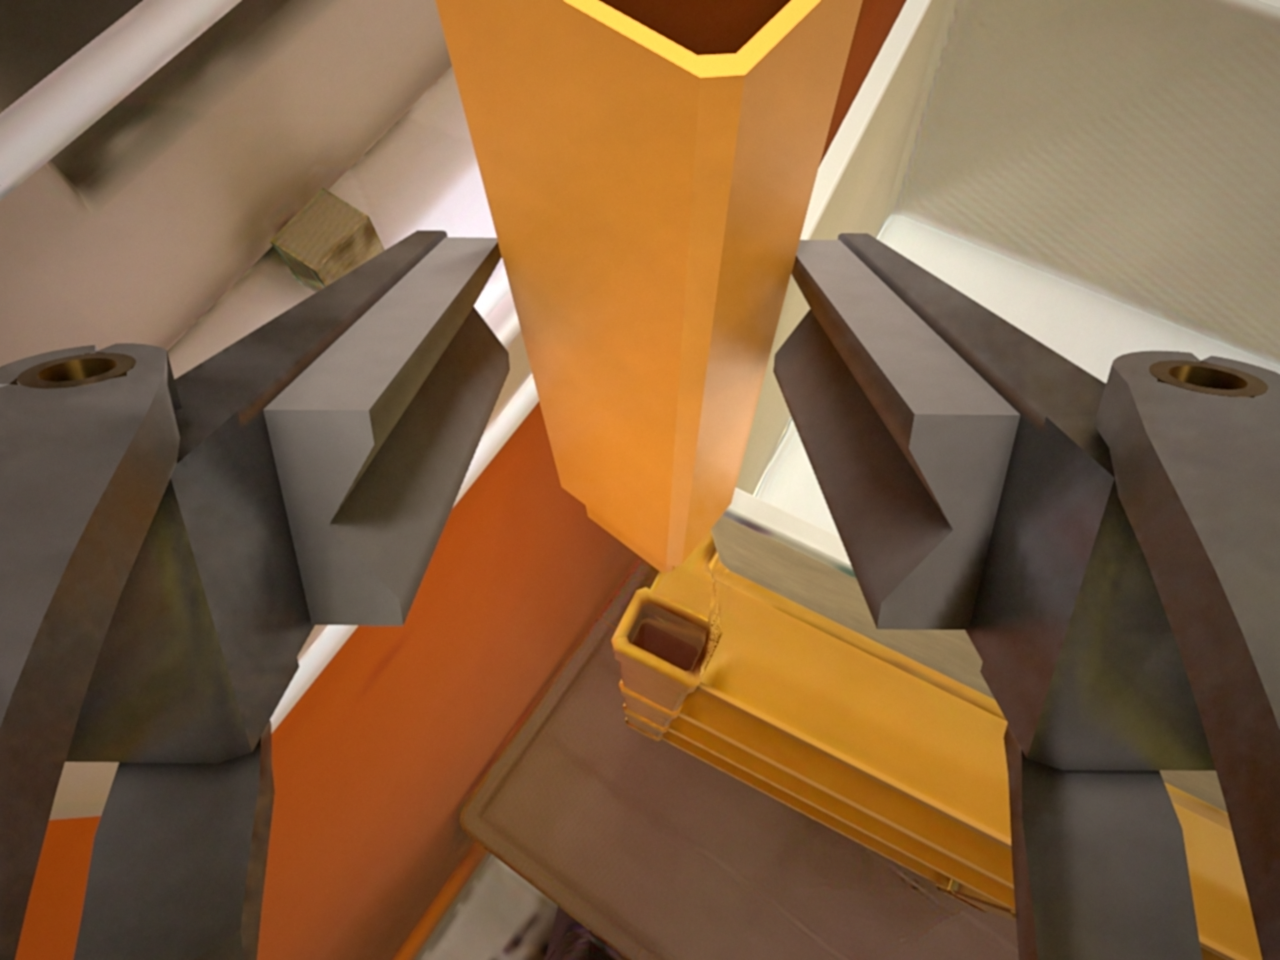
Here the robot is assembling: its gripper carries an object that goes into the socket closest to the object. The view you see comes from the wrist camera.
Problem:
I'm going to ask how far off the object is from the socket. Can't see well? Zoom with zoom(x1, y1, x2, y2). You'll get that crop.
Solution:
zoom(320, 300, 890, 870)
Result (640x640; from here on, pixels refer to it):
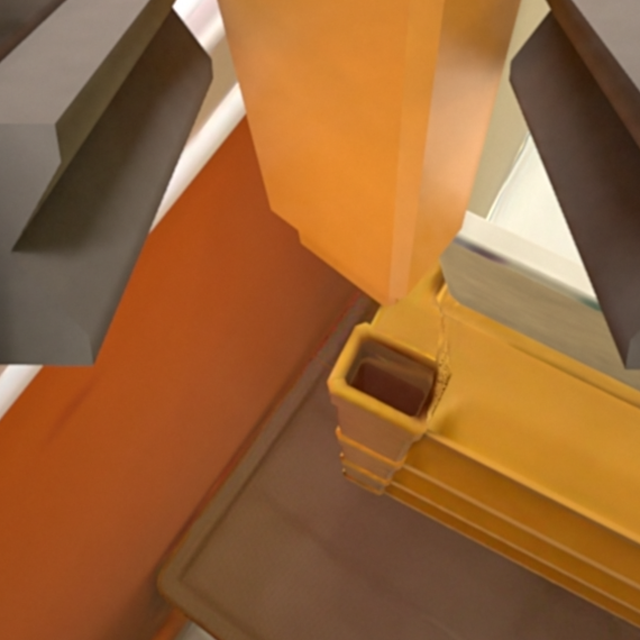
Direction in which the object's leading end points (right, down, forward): [0.01, 0.39, 0.92]
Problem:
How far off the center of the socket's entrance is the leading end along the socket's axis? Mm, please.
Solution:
Hard to tell from nearly end-on: probably 97 to 129 mm. A side view would help.
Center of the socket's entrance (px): (389, 378)
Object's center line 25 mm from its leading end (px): (364, 200)
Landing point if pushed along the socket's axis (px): (359, 349)
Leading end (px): (365, 246)
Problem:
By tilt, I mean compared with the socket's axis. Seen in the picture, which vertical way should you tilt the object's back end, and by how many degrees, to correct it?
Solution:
Down, 3°
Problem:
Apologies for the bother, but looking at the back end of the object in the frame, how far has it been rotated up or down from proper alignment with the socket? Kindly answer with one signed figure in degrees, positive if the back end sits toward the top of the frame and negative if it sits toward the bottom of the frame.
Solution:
+3°
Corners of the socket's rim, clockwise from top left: (364, 336), (438, 373), (415, 420), (341, 382)
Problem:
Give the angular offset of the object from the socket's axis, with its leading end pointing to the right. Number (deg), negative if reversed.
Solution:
1
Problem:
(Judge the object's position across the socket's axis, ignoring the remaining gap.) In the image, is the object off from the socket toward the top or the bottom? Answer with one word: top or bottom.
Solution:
top
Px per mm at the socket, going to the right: 3.0
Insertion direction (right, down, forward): [-0.01, 0.34, 0.94]
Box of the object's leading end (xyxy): [294, 184, 436, 311]
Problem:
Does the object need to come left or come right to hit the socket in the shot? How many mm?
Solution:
Right, 10.2 mm
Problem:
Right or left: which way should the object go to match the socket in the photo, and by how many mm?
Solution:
Right, 10.2 mm
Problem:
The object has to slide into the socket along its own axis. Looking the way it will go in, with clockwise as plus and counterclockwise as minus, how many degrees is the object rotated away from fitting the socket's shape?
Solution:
+12°
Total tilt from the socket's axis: 3 degrees
